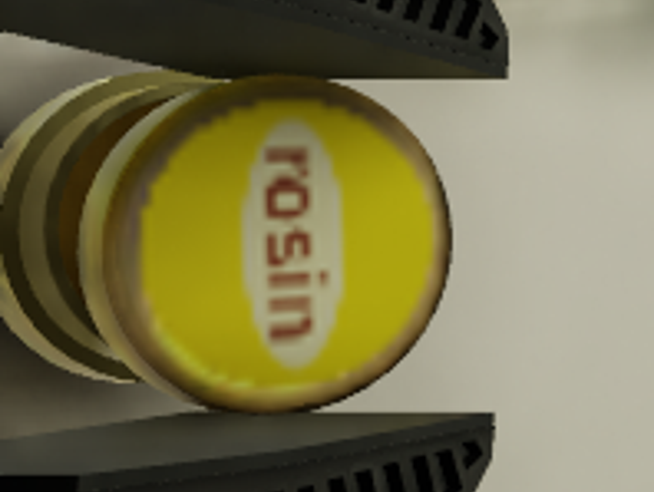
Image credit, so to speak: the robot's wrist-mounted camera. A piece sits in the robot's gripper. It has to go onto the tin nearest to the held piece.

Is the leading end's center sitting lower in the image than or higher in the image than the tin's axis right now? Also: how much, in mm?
2.2 mm lower

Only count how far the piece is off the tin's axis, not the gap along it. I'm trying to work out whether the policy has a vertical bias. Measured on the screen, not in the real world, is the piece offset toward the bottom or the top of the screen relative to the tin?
Bottom

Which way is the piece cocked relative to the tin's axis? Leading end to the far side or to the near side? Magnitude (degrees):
4 degrees to the far side

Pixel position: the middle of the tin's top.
(197, 224)

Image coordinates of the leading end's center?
(258, 244)

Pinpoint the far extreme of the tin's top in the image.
(338, 216)

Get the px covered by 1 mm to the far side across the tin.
10.9

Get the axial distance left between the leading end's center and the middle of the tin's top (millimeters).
13.0
